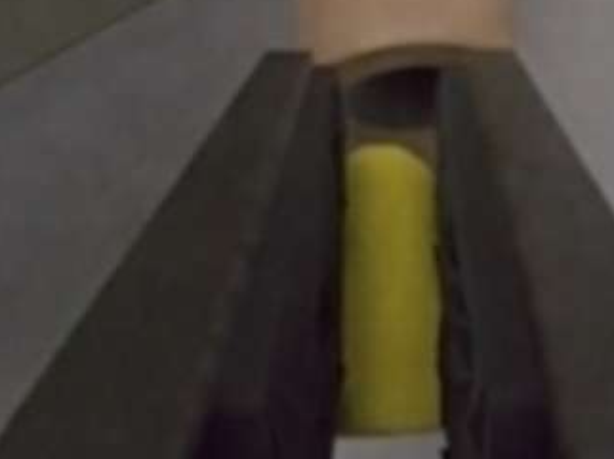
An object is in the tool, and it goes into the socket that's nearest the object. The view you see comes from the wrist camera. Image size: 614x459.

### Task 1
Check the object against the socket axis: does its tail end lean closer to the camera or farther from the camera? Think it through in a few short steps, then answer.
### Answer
Leading end at (375, 149)
20 mm back along its center line: (393, 381)
If it were straight, that would be at (391, 377)
The difference has a component of 5.9 px farther from the camera
At about 2.53 px/mm, that's 5.9 / 2.53 = 2.3 mm
Its tail end leans asin(2.3 / 20) = 7° that way, so its leading end points closer to the camera
So: Farther

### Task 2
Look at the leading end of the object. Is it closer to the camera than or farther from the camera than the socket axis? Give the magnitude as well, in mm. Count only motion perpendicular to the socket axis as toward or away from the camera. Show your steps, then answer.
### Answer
Leading end at (375, 149), socket at (412, 99)
Gap along the axis ≈ 6.4 mm
Pushed straight in, it lands at (371, 86)
Its miss has a component of 16.7 px closer to the camera
Scale that way ≈ 5.03 px/mm
Offset = 16.7 / 5.03 = 3.3 mm
So: 3.3 mm closer

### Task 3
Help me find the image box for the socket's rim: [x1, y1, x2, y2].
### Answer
[346, 66, 477, 129]

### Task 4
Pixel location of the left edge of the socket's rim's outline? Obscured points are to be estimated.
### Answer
(345, 105)
